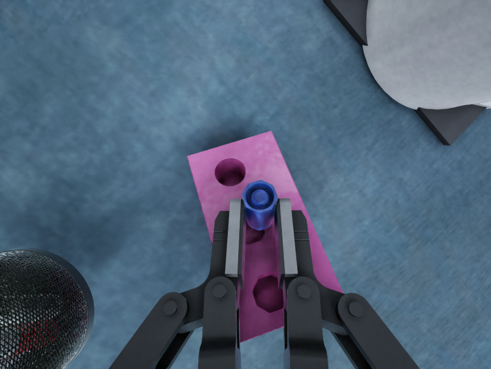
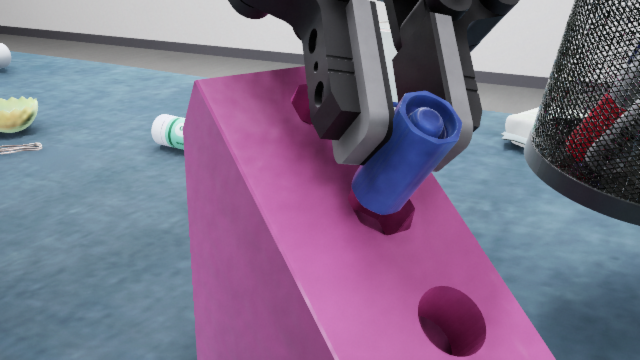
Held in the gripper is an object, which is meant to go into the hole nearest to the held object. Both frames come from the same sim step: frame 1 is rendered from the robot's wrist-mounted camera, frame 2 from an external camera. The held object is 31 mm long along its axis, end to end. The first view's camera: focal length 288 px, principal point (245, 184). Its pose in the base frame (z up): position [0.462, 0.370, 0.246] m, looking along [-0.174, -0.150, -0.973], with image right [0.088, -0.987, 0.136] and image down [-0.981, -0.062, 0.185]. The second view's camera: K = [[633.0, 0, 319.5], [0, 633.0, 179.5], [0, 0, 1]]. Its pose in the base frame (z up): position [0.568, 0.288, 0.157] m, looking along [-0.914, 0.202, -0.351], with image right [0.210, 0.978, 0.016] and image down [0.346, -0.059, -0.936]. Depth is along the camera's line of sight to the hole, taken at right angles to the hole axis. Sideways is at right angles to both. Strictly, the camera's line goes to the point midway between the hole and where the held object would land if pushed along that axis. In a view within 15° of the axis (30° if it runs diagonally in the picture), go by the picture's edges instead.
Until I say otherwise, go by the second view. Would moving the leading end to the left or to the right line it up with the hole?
Right
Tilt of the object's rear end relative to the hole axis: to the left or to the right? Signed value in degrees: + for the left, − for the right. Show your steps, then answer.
Leading end at (377, 191)
30 mm back along its center line: (429, 119)
If it were straight, that would be at (427, 118)
The difference has a component of 2.0 px to the right
At about 4.32 px/mm, that's 2.0 / 4.32 = 0.5 mm
Its rear end leans asin(0.5 / 30) = 1° that way, so its leading end points to the left
Answer: -1
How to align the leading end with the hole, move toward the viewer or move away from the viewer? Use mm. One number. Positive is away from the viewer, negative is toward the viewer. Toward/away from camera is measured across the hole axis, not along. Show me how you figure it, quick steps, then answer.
The second view: leading end at (377, 191), hole at (382, 204)
The first view: leading end at (259, 216), hole at (249, 226)
Let g be the gap along the axis, d the offset away from the second view's camera, and s the offset to the right in the second view
s ≈ -3.0 mm
In the second view it looks 2.2 mm out along the axis: 0.68 g + 0.74 d + 0.01 s = 2.2
In the first view it looks 4.7 mm out along the axis: 0.27 g - 0.69 d + 0.68 s = 4.7
Solving: g = 9.8 mm, d = -6.0 mm
Answer: 6.0
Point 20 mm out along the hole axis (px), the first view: (248, 216)
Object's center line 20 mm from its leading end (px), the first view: (259, 204)
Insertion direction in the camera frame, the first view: [0.03, 0.40, 0.91]
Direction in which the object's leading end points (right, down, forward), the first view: [0.05, 0.41, 0.91]
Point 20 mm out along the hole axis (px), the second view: (412, 161)
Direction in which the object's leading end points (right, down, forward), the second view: [-0.33, 0.57, 0.75]
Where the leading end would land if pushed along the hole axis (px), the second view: (364, 210)
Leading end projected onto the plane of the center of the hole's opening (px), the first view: (259, 222)
